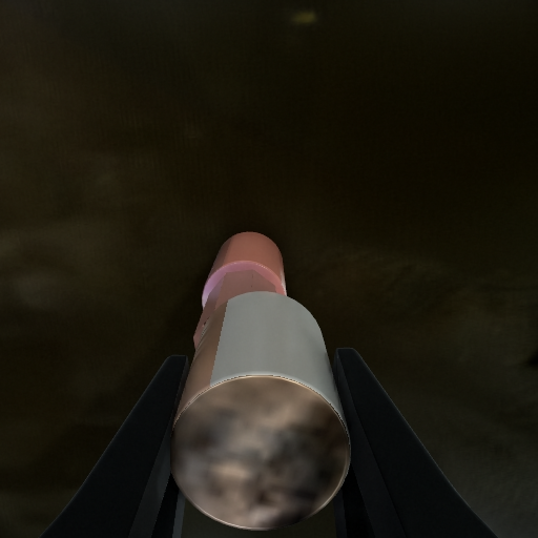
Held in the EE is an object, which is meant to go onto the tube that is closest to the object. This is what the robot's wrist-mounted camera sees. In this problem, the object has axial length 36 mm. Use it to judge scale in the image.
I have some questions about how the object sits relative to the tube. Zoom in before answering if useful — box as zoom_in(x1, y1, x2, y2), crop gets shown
zoom_in(60, 160, 340, 440)
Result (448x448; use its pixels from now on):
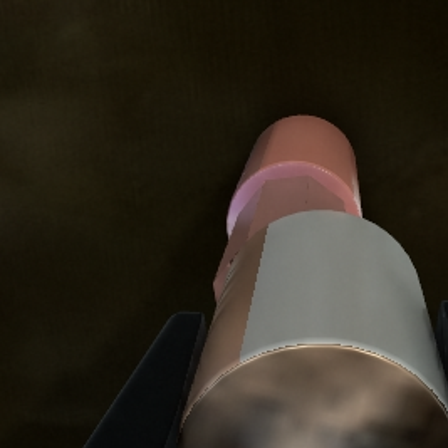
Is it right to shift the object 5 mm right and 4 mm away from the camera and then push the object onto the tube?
Not yet. That move goes the wrong way. Shift the object 5 mm left and 4 mm away from the camera. Then push it straight on.
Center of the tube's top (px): [284, 300]
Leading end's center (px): [322, 302]
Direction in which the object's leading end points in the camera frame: [-0.01, -0.27, 0.96]
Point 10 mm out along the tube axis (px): [280, 332]
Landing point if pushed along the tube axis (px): [322, 275]
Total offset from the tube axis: 7 mm
